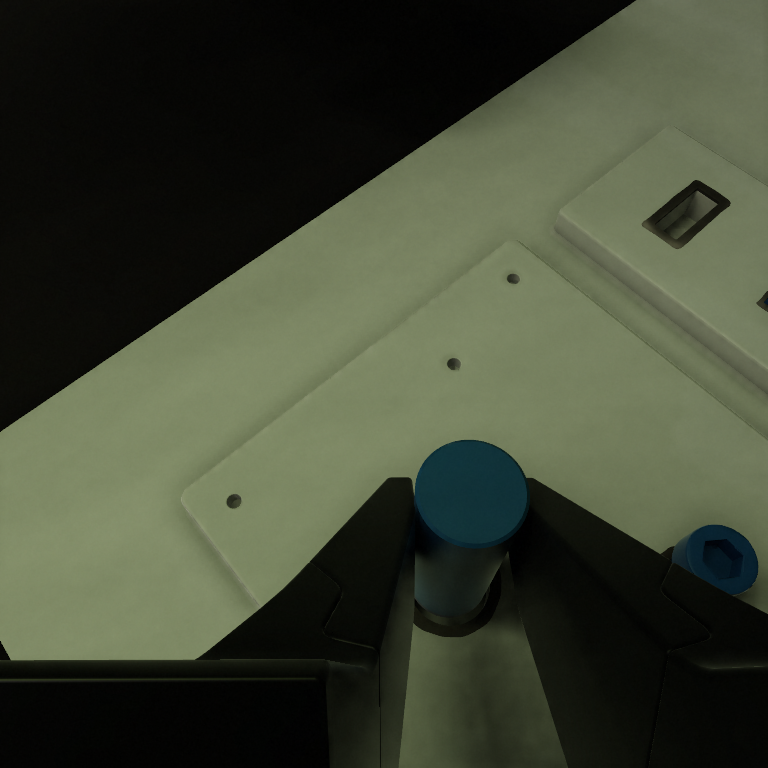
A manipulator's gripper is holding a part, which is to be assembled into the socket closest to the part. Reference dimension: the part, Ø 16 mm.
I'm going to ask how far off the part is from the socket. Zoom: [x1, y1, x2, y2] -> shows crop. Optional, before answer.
[290, 420, 520, 650]
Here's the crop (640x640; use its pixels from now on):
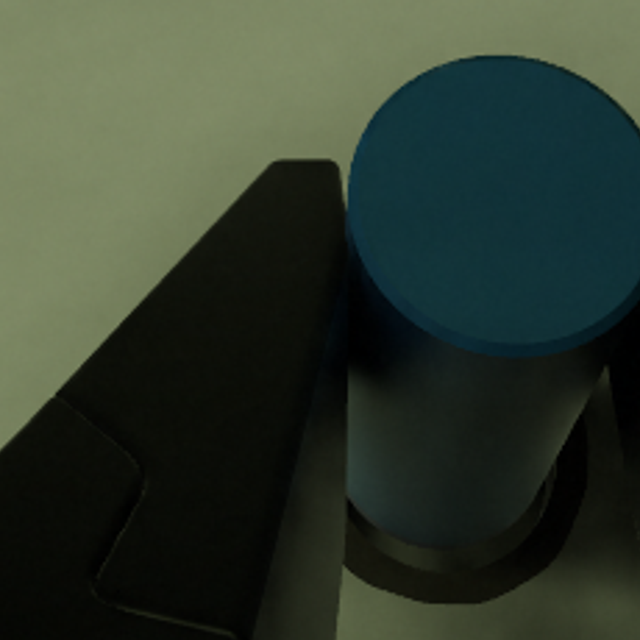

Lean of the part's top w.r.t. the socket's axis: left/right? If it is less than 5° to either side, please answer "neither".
neither

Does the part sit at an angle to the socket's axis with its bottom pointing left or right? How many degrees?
left, 1°

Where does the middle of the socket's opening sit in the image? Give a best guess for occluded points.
(442,452)

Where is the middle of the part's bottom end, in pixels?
(437,437)

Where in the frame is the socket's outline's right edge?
(557,451)

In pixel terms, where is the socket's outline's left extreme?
(328,453)

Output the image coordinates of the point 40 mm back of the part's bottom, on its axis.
(490,256)

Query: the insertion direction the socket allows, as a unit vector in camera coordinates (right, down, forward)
[0.03, 0.45, 0.89]

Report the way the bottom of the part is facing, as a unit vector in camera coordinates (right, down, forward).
[0.01, 0.50, 0.86]

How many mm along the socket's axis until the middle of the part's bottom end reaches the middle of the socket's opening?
Hard to tell from nearly end-on: about 2 to 18 mm. A look from the side would settle it.

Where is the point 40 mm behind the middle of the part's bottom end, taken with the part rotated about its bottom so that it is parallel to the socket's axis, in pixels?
(477,300)

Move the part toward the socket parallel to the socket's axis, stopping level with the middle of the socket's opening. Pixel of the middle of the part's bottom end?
(434,448)

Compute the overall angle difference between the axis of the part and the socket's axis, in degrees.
4°

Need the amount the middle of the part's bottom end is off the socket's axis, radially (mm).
1 mm
